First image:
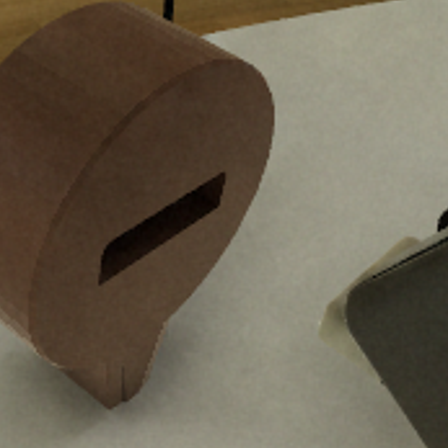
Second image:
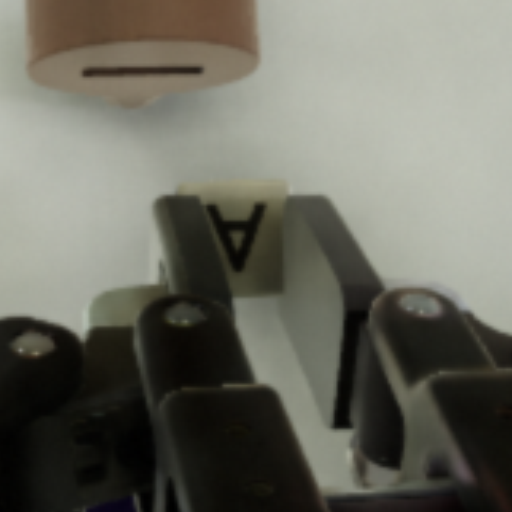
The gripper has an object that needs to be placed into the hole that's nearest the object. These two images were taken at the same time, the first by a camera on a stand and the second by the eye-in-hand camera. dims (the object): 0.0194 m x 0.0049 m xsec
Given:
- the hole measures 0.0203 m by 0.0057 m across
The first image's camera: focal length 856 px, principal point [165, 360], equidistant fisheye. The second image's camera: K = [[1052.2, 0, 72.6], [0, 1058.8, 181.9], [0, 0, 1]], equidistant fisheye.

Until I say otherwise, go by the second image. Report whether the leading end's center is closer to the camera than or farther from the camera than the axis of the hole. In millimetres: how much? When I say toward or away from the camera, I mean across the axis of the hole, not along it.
farther, 5.7 mm
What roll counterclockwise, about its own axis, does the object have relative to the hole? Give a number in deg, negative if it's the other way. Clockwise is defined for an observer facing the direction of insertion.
1
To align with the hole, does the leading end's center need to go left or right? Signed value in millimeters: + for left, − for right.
14.0
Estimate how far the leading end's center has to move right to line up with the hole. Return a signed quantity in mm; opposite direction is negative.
-14.0
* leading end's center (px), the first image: [362, 278]
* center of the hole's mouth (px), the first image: [166, 224]
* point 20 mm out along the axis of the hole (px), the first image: [316, 328]
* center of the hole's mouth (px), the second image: [143, 71]
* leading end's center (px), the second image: [232, 181]
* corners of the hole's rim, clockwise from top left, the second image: [82, 68], [206, 65], [201, 74], [81, 76]
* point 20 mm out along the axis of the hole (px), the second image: [148, 192]
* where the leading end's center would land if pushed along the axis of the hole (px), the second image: [227, 74]
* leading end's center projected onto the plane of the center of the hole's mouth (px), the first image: [239, 197]
